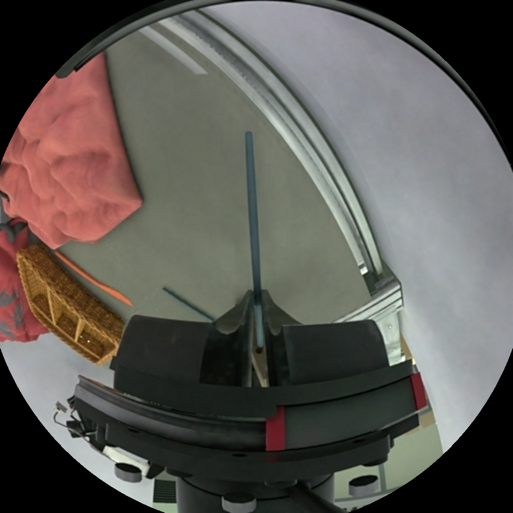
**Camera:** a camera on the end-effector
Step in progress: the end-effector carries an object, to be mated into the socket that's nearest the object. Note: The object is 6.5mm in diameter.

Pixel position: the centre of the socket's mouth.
(259, 350)
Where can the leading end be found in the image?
(260, 344)
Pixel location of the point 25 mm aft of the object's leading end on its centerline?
(260, 333)
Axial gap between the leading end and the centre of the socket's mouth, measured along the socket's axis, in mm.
Can't tell exactly at this size: about 0 to 17 mm. A closer look would help.
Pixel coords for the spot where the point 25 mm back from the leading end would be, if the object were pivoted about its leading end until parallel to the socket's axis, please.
(260, 333)
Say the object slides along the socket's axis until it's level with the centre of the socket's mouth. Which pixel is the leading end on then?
(260, 345)
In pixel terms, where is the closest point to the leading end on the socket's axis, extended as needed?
(258, 349)
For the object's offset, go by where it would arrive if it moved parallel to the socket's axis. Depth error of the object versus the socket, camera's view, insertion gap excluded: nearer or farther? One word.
farther
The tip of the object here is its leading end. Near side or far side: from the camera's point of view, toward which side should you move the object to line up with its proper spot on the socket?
Near side
